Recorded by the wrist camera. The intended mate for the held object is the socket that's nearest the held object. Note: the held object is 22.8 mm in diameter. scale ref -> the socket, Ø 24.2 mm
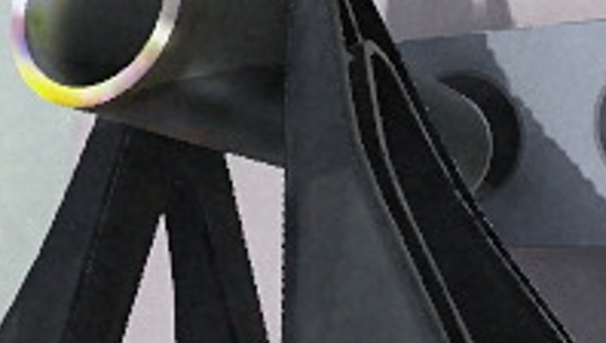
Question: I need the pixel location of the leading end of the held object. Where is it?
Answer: (434, 148)
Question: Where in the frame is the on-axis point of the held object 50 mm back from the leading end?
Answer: (309, 95)
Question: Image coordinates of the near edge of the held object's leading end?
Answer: (491, 152)
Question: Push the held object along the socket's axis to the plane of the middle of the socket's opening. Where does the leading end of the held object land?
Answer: (448, 149)
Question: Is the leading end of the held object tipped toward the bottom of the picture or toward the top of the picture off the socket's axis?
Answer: Down
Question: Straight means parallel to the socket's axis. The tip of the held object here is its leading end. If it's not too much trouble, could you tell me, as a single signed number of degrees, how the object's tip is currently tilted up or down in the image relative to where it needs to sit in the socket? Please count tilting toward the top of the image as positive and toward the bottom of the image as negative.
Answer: -8°
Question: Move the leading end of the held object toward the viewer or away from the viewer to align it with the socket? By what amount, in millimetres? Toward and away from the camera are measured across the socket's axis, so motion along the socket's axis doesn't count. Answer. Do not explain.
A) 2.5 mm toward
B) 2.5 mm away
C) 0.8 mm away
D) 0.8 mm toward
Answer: A
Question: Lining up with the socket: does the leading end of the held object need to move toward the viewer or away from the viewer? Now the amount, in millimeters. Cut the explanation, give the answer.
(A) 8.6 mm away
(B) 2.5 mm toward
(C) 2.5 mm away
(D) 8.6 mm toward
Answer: B
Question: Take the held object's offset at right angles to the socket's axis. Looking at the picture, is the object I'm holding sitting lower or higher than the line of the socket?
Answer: lower
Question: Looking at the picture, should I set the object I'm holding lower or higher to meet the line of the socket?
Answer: higher
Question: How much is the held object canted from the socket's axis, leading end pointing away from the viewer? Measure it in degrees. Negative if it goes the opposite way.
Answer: 2
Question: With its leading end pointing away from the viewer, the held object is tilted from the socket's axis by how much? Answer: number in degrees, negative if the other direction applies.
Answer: 2
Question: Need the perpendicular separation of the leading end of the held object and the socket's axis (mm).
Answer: 3.6 mm
